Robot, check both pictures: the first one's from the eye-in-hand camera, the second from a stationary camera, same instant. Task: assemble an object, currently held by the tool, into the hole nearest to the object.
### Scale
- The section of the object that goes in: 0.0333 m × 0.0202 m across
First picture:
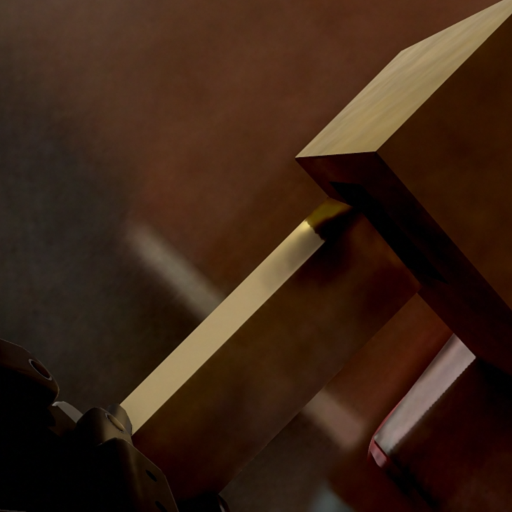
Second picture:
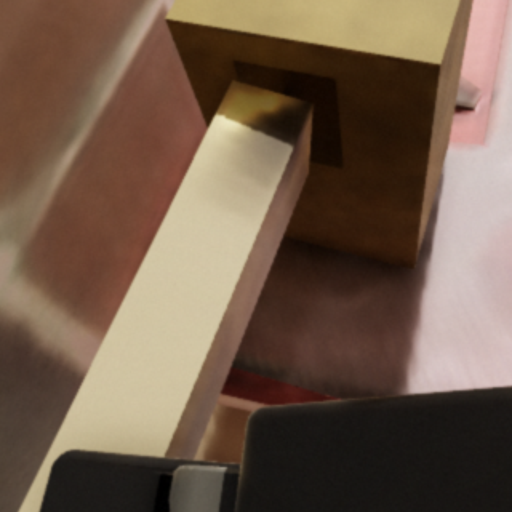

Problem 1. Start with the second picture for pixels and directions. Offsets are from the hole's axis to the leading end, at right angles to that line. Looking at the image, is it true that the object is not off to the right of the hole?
Yes
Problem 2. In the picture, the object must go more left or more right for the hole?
More right
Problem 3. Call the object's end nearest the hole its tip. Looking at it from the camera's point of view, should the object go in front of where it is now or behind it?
front
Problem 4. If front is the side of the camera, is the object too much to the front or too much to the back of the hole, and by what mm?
Too much to the back, 3.0 mm.
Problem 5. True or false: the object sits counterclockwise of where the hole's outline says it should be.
False.
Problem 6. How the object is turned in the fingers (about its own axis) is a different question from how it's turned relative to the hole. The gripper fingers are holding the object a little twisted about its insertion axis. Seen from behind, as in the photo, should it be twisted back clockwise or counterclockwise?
Counterclockwise
